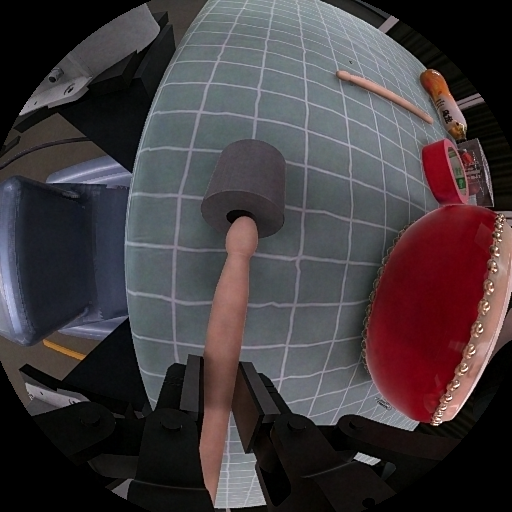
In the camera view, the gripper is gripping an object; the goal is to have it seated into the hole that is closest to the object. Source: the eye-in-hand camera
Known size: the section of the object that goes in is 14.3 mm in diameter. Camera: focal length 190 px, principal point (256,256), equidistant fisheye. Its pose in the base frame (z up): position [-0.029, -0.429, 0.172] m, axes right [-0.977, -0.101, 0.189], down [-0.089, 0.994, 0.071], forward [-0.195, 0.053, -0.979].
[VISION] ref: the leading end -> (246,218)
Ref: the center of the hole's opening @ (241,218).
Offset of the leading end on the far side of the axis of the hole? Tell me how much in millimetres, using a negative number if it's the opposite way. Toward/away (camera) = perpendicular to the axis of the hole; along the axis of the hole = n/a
-9.7
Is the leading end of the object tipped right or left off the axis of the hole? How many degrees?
right, 1°
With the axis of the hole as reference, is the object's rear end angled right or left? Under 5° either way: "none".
none
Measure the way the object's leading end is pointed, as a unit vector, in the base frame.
[-0.12, -0.95, -0.29]
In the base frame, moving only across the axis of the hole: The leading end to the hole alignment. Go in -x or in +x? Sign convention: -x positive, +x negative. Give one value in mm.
-1.7
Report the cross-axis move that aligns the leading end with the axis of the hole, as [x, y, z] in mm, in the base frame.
[1.7, 4.0, -9.0]
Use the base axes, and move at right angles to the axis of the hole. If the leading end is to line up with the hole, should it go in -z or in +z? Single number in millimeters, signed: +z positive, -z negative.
-9.0
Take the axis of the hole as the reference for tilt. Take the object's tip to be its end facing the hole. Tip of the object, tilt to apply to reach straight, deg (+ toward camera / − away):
-8°
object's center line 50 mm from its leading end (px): (225,328)
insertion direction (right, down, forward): [0.12, -0.91, 0.39]
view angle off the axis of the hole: 57°
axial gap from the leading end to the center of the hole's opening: 5.4 mm
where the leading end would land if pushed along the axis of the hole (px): (248,209)
